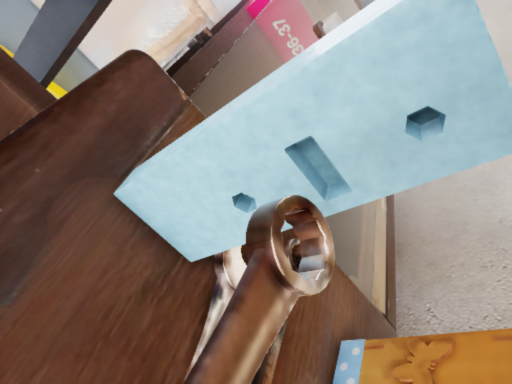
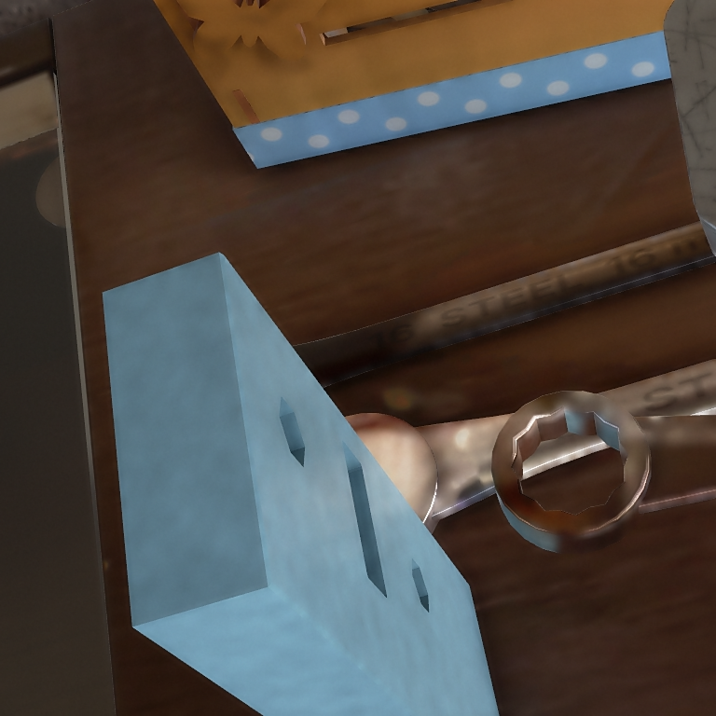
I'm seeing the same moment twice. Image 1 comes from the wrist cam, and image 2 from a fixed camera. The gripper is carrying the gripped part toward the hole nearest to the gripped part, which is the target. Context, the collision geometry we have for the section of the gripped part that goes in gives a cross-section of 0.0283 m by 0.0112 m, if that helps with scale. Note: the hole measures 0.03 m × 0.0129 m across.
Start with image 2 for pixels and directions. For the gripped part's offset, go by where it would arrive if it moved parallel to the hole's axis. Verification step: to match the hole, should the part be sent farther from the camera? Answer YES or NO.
YES
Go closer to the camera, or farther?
Farther.
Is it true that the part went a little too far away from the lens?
No
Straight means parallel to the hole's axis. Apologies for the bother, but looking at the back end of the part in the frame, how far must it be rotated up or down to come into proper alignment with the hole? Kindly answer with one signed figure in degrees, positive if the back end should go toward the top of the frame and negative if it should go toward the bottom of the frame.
+10°
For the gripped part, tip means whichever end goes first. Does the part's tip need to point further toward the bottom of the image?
Yes
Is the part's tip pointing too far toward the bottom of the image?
No
